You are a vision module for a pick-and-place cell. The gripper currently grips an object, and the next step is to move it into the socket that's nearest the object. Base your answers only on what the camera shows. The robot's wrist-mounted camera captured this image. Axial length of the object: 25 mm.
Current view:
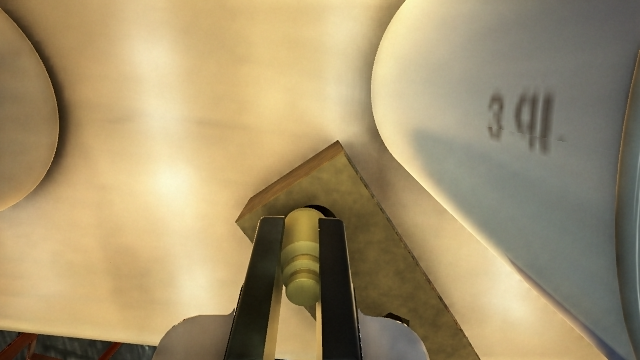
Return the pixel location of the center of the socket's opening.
(314, 228)

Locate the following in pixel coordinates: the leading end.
(306, 225)

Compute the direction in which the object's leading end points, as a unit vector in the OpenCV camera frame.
[-0.01, -0.45, 0.89]

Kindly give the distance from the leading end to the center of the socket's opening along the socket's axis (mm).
3 mm

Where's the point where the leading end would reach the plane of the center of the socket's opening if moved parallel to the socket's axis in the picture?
(306, 221)

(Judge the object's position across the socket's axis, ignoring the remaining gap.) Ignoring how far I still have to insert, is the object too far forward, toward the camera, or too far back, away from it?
It's too far forward.

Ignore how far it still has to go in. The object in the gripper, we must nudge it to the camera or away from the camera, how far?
Away from the camera, 2 mm.

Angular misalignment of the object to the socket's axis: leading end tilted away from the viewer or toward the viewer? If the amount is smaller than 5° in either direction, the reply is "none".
Toward
